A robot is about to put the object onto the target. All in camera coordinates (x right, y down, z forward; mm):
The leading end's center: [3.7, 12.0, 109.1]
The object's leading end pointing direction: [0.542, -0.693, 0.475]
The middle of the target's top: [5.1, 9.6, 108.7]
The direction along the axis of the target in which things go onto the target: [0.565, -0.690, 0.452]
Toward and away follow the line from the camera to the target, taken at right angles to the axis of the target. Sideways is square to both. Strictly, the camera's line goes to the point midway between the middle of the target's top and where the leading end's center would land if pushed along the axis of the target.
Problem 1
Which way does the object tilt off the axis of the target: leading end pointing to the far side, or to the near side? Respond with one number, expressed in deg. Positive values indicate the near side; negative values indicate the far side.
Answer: -1
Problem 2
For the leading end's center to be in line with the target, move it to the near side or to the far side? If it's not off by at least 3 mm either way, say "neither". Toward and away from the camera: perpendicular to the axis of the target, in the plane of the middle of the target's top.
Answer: neither
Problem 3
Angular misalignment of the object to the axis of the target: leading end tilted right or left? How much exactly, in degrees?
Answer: 1° left
